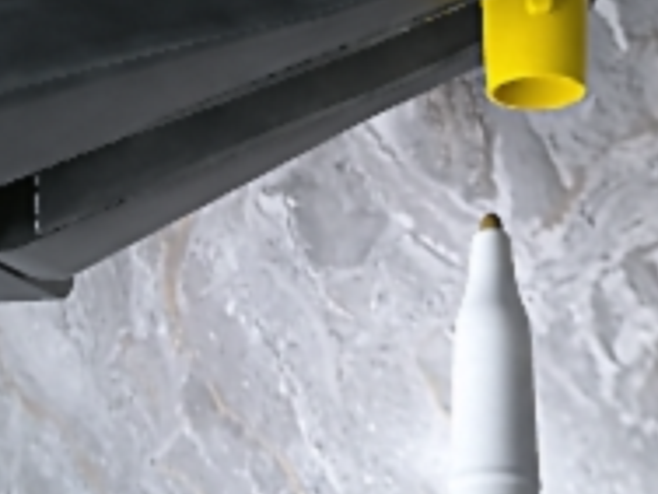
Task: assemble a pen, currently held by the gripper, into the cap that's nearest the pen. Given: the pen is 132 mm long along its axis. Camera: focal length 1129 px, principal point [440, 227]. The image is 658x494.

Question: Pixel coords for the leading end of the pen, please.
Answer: [491, 213]
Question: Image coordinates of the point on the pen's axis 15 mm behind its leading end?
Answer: [492, 343]
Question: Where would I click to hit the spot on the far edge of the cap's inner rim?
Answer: [536, 108]
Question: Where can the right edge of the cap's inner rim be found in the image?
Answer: [580, 92]
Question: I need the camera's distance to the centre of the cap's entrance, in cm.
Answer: 12.6 cm
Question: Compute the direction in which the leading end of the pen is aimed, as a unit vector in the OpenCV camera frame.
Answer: [0.01, -0.89, 0.46]
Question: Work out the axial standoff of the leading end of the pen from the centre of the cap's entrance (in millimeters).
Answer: 13.7
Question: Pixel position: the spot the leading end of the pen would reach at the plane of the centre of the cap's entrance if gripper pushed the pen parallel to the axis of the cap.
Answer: [489, 93]
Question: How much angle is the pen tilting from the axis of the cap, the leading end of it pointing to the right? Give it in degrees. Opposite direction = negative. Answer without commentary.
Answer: 0
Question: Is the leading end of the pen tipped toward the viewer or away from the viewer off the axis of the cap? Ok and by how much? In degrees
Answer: 13° away
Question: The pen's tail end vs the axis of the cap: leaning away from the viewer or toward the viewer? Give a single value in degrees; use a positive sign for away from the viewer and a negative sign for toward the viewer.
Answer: -13
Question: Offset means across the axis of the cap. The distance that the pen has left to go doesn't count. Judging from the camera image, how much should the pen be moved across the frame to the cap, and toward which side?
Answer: 5.2 mm toward the right
